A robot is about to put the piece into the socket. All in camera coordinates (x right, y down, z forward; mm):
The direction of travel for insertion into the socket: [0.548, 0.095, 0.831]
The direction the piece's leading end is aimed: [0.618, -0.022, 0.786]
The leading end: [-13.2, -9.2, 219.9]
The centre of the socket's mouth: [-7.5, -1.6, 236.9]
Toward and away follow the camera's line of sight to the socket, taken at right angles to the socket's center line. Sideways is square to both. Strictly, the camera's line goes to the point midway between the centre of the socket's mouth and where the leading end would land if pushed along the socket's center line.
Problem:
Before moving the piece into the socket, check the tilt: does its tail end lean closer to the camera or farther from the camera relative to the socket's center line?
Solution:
Farther
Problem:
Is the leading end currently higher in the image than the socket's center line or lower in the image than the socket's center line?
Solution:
Higher
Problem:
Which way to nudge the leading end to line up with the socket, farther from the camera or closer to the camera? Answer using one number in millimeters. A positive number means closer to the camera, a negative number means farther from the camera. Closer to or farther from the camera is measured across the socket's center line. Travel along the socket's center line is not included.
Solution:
-3.6
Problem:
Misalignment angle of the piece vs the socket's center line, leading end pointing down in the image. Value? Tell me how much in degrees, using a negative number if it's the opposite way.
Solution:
-7
